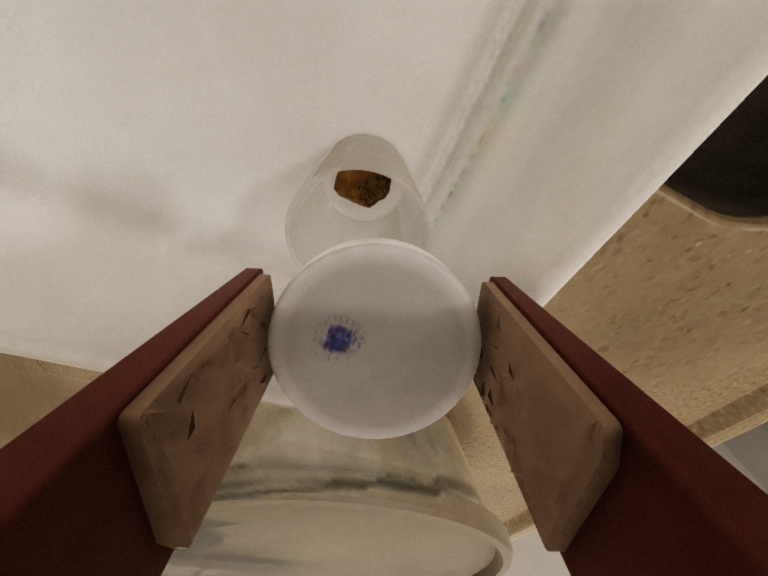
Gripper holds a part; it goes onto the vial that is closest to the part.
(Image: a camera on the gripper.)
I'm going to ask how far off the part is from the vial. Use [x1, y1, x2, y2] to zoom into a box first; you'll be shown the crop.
[170, 100, 580, 510]
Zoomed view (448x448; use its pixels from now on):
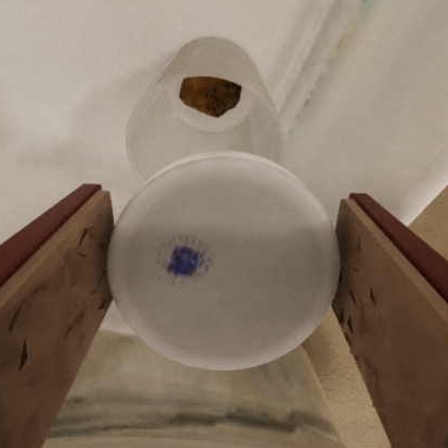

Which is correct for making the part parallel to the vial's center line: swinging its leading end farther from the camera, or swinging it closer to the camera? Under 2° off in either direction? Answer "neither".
Closer

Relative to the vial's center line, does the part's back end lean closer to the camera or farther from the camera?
Closer

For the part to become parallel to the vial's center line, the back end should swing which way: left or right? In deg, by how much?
Right, 1.1°

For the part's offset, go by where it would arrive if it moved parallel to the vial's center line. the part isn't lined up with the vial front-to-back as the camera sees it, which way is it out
back, away from the camera

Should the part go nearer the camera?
Yes
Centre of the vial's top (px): [205, 154]
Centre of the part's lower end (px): [224, 255]
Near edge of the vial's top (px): [208, 70]
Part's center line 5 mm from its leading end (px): [224, 265]
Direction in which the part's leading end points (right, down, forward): [-0.03, -0.27, 0.96]
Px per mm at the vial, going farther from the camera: 3.6
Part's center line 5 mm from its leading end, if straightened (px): [224, 273]
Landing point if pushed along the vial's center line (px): [225, 189]
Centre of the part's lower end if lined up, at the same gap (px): [199, 215]
